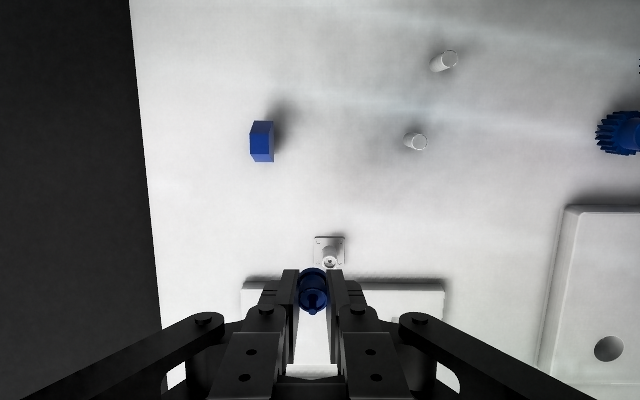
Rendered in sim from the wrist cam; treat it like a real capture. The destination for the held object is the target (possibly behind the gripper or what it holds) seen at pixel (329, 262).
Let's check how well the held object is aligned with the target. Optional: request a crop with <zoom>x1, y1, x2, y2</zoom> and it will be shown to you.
<zoom>250, 220, 360, 330</zoom>
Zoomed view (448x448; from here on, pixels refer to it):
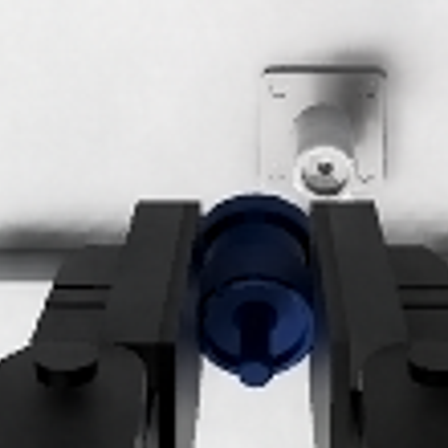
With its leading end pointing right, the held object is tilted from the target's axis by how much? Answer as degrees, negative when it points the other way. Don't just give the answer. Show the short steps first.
Leading end at [255, 244]
20 mm back along its center line: [255, 364]
If it were straight, that would be at [252, 335]
The difference has a component of 2.0 px right
At about 10.1 px/mm, that's 2.0 / 10.1 = 0.2 mm
Its back end leans asin(0.2 / 20) = 1° that way, so its leading end points left
So: -1
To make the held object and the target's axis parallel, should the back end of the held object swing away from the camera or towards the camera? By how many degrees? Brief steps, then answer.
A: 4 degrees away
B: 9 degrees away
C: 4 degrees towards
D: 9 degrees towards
If it were straight, the held object would be seen about 26° from end-on
It's seen about 35° from end-on
Its back end leans 35 - 26 = 9° away from the camera, so its leading end points towards the camera
So: D
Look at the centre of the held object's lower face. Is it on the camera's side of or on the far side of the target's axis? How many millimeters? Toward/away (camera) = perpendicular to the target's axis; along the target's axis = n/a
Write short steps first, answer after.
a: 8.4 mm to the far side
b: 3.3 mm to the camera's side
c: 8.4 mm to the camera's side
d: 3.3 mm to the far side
Leading end at [255, 244], target at [325, 174]
Gap along the axis ≈ 26.7 mm
Pushed straight on, it lands at [259, 152]
Its miss has a component of 23.7 px towards the camera
Scale that way ≈ 7.18 px/mm
Offset = 23.7 / 7.18 = 3.3 mm
So: b
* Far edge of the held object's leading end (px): [257, 296]
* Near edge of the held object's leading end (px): [254, 190]
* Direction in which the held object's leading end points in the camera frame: [-0.02, -0.39, 0.92]
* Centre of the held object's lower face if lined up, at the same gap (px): [332, 270]
